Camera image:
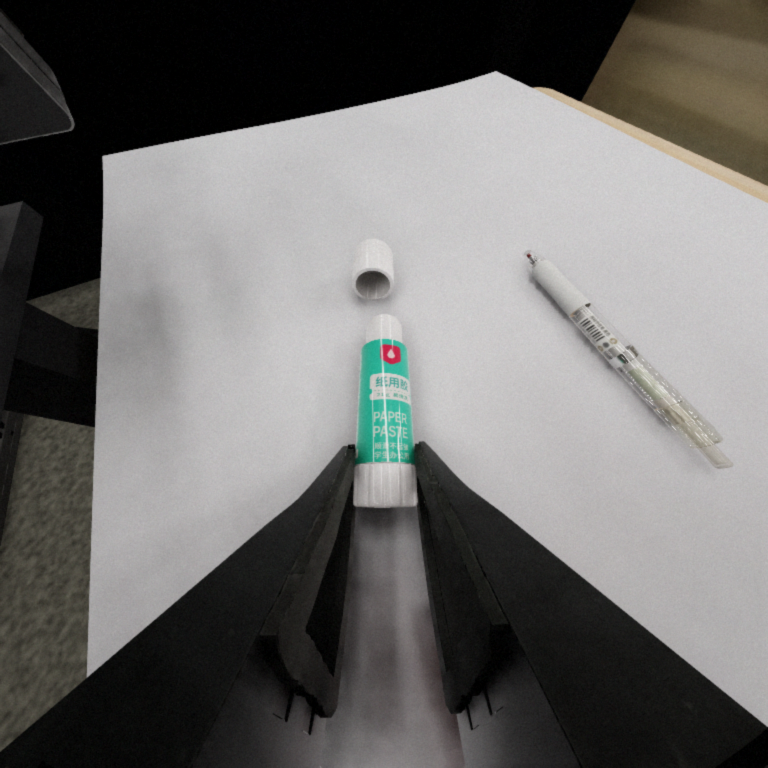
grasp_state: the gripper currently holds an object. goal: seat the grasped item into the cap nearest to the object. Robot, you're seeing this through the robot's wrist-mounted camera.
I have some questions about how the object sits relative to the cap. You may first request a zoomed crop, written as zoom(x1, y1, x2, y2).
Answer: zoom(270, 200, 510, 440)
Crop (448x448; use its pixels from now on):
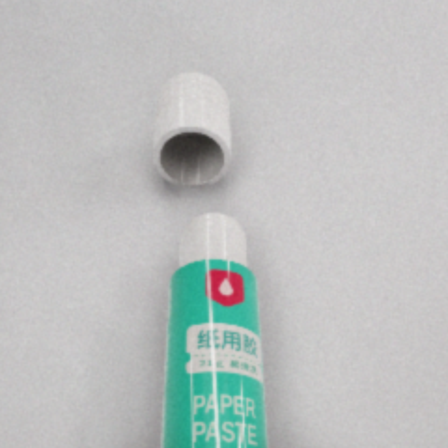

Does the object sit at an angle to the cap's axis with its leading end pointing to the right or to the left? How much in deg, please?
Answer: 0°

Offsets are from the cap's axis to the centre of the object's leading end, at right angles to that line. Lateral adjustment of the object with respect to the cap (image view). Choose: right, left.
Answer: Left

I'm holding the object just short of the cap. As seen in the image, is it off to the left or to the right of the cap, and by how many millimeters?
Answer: To the right, 7 mm

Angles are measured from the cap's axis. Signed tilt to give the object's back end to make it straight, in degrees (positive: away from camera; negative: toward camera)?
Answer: +3°

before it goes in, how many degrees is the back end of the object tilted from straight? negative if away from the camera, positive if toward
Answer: +3°

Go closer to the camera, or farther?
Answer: Closer.

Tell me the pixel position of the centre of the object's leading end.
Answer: [212, 233]

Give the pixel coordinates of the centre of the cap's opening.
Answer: [192, 160]

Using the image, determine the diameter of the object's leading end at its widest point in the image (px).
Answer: 58

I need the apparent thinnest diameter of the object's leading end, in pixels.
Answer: 40

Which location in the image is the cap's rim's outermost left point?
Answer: [159, 159]

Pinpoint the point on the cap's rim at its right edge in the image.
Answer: [224, 160]

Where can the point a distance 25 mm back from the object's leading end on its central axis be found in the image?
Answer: [213, 304]

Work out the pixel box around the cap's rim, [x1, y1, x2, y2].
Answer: [159, 132, 224, 184]

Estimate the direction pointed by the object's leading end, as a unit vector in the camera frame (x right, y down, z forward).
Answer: [-0.01, -0.89, 0.45]

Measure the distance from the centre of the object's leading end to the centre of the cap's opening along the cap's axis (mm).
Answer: 28

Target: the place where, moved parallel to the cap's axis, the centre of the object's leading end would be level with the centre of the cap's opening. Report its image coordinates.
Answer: [212, 165]

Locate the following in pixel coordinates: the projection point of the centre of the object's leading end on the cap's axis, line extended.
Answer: [190, 229]
